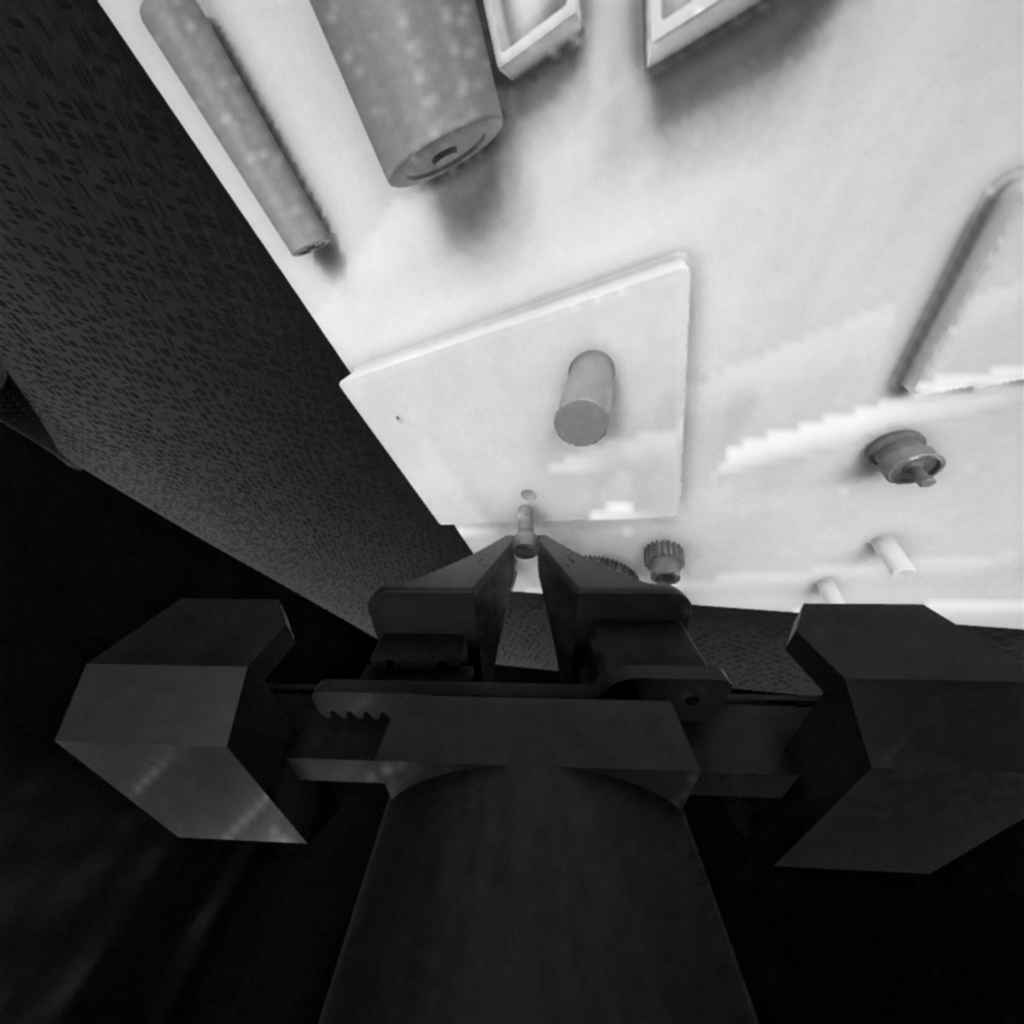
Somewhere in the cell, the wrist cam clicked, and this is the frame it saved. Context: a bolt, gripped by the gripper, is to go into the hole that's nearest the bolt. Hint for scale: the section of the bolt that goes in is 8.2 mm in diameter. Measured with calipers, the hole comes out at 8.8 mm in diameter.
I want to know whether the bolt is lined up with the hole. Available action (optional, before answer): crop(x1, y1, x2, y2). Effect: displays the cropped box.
crop(470, 470, 570, 570)
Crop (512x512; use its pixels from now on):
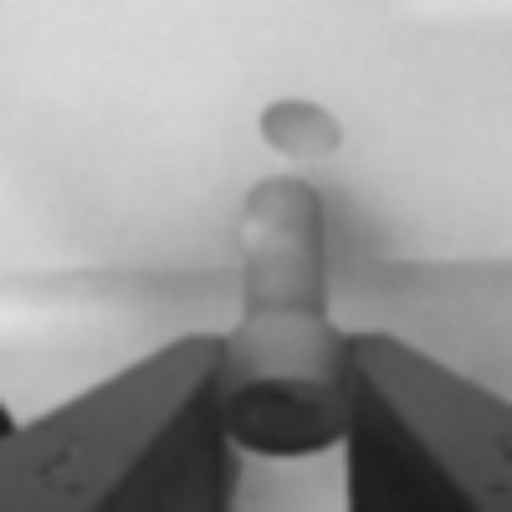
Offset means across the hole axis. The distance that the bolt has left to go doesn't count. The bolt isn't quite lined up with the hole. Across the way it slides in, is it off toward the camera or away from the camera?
away
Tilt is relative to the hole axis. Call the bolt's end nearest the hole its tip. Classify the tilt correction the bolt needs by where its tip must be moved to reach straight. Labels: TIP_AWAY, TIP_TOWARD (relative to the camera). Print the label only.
TIP_TOWARD
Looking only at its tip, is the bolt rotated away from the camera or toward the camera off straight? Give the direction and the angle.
Away from the camera, 4.1°
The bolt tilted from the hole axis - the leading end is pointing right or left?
left
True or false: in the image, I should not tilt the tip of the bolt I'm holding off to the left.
True
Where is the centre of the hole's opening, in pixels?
(300, 131)
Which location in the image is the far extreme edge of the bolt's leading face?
(274, 228)
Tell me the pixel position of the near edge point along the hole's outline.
(309, 104)
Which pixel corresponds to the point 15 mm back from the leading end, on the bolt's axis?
(284, 310)
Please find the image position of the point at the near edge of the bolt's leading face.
(291, 175)
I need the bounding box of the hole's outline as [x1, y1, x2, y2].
[260, 101, 340, 161]
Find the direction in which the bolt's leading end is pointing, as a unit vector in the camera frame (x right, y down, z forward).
[0.02, -0.73, 0.69]
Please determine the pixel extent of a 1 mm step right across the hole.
9.1
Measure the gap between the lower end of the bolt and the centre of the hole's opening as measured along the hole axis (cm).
0.89
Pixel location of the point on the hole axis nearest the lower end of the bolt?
(281, 189)
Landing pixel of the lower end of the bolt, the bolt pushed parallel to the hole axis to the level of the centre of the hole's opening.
(301, 145)
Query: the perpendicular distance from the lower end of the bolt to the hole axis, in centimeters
0.21
